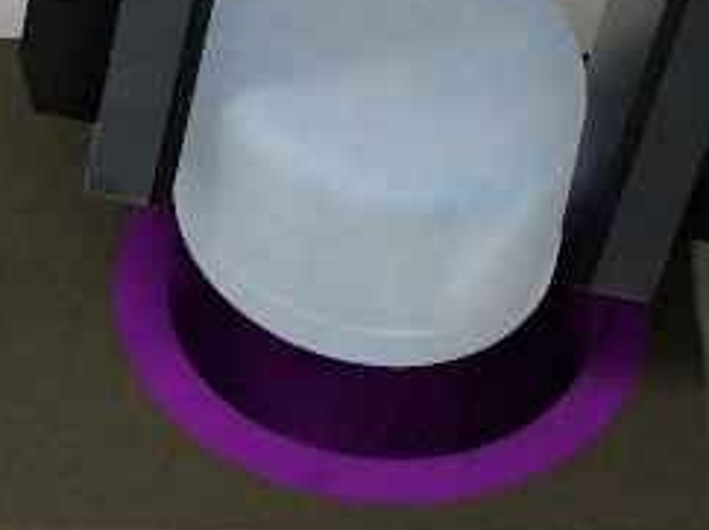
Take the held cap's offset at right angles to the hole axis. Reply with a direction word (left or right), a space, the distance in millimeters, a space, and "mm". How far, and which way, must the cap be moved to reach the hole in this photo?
right 2.1 mm
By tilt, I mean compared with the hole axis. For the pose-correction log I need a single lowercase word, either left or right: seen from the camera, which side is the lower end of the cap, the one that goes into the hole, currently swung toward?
left
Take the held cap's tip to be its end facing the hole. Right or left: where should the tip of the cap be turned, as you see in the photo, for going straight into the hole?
right
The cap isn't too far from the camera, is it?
Yes, it is.
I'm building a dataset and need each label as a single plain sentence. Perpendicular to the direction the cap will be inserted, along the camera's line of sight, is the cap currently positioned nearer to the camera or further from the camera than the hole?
It is positioned further from the camera.
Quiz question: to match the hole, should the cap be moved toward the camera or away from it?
Toward it
